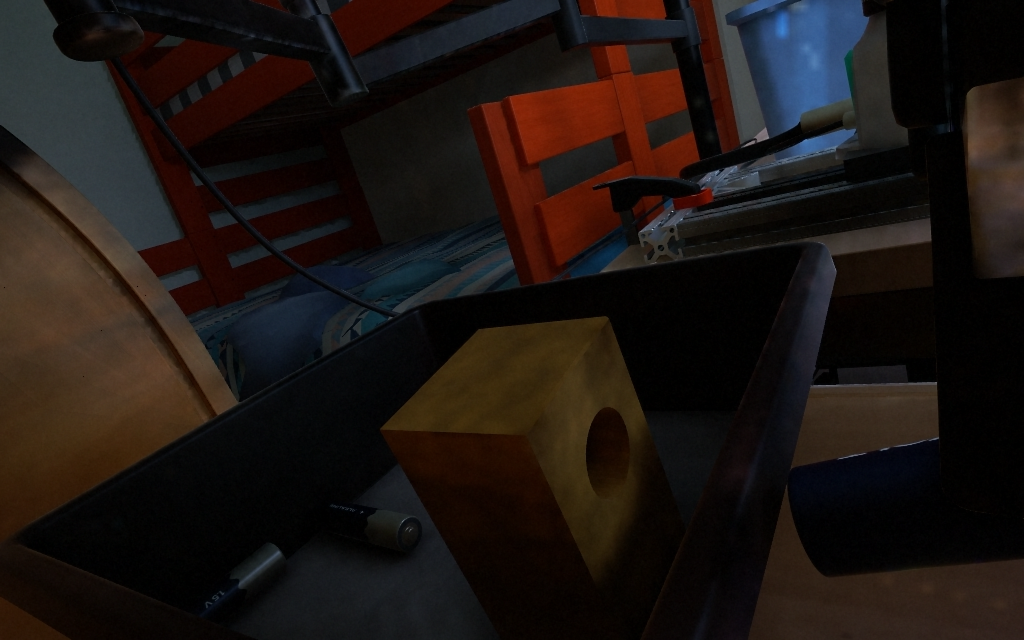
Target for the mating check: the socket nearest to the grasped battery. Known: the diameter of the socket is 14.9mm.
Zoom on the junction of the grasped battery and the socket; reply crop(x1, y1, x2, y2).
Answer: crop(404, 20, 1024, 640)
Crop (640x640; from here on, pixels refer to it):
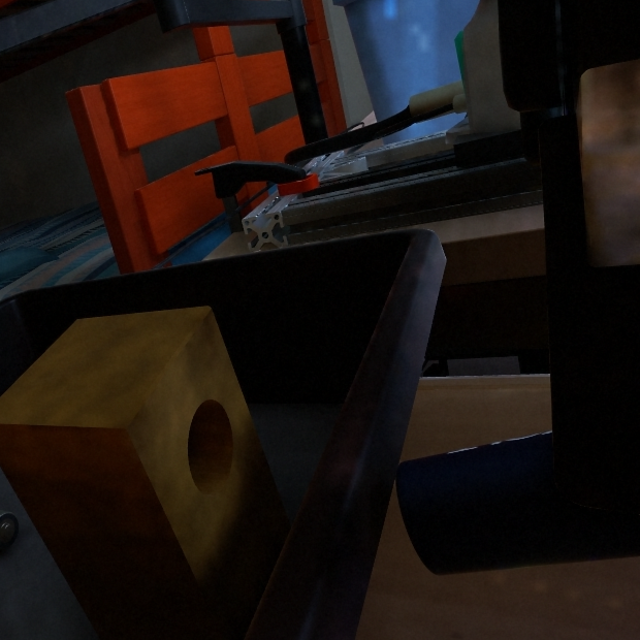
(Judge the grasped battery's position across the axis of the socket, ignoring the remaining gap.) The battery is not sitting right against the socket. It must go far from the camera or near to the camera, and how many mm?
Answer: Near to the camera, by 2.6 mm.
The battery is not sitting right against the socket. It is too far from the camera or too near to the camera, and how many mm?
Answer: Too far from the camera, by 2.6 mm.
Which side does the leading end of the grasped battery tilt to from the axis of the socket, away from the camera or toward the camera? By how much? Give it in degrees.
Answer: away, 4°
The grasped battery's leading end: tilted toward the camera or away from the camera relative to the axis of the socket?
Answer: away
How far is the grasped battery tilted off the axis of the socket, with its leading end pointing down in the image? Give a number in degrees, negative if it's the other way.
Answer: 15
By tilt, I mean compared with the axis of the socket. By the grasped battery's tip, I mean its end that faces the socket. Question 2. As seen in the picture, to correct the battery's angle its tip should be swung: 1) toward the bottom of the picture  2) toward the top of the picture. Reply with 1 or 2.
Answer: 2
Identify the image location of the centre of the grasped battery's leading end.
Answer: (418, 517)
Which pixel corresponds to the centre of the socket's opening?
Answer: (211, 447)
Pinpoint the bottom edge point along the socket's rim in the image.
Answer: (209, 496)
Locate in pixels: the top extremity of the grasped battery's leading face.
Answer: (401, 462)
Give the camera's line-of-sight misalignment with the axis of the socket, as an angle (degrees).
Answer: 62°
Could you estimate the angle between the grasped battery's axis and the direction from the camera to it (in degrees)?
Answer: 75°
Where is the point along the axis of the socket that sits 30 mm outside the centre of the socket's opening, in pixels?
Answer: (421, 459)
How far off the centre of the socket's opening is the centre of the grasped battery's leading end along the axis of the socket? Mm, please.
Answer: 28.8 mm
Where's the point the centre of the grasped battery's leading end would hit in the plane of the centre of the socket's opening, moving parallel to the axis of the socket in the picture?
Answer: (217, 495)
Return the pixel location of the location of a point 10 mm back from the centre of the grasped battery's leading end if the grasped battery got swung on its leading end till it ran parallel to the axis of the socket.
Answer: (510, 527)
